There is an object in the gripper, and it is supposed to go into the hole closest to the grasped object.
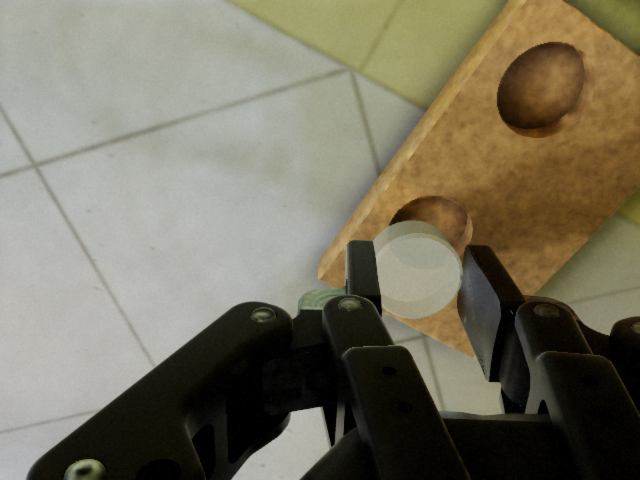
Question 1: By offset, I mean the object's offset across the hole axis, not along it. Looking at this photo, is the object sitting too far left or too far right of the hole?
It's sitting too far left.

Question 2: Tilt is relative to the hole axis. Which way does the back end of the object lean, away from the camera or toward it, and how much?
Toward the camera, 10 degrees.

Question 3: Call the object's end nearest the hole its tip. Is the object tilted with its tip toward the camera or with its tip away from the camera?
It's tilted 10° with its tip away from the camera.

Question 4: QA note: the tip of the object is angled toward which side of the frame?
Left

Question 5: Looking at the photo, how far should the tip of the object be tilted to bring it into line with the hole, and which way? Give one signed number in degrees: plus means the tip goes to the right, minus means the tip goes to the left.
4°
